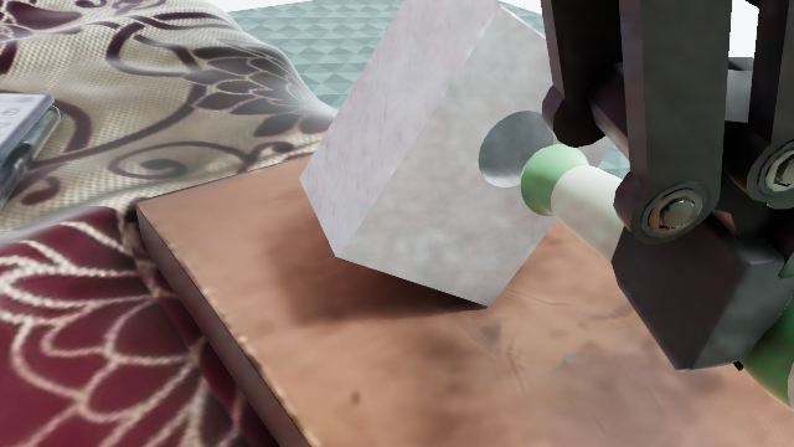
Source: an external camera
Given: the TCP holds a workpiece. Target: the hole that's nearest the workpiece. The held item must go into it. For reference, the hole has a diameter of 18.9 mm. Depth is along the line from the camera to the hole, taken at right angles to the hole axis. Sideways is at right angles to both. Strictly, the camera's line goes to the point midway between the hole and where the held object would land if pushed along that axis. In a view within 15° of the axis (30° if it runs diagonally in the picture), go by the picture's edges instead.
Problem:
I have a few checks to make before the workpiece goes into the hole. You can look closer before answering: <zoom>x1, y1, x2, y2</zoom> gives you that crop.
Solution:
<zoom>390, 50, 630, 290</zoom>
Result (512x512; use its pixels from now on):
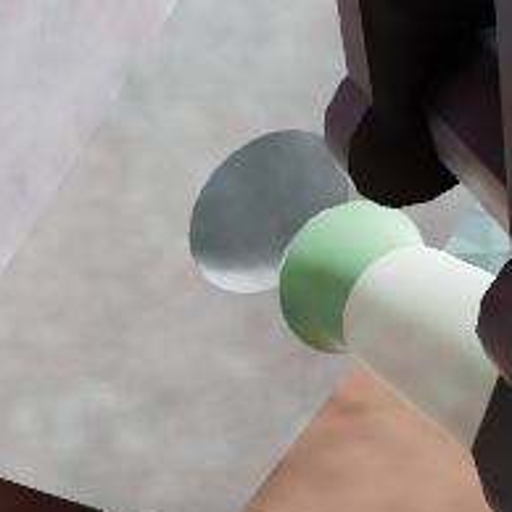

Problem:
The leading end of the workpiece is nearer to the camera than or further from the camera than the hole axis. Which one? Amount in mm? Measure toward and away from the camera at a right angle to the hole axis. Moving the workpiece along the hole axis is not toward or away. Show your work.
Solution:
Leading end at (344, 273), hole at (270, 213)
Gap along the axis ≈ 15.9 mm
Pushed straight in, it lands at (262, 199)
Its miss has a component of 15.7 px nearer to the camera
Scale that way ≈ 7.21 px/mm
Offset = 15.7 / 7.21 = 2.2 mm
Answer: Nearer, 2.2 mm

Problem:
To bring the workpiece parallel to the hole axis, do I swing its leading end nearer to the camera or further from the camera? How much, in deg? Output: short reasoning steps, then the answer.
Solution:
Leading end at (344, 273)
20 mm back along its center line: (454, 342)
If it were straight, that would be at (472, 388)
The difference has a component of 38.2 px nearer to the camera
At about 7.78 px/mm, that's 38.2 / 7.78 = 4.9 mm
Its back end leans asin(4.9 / 20) = 14° that way, so its leading end points further from the camera
Answer: Nearer, 14°
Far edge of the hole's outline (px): (319, 257)
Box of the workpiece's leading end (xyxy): [271, 197, 414, 345]
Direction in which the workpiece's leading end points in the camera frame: [-0.22, -0.35, 0.91]
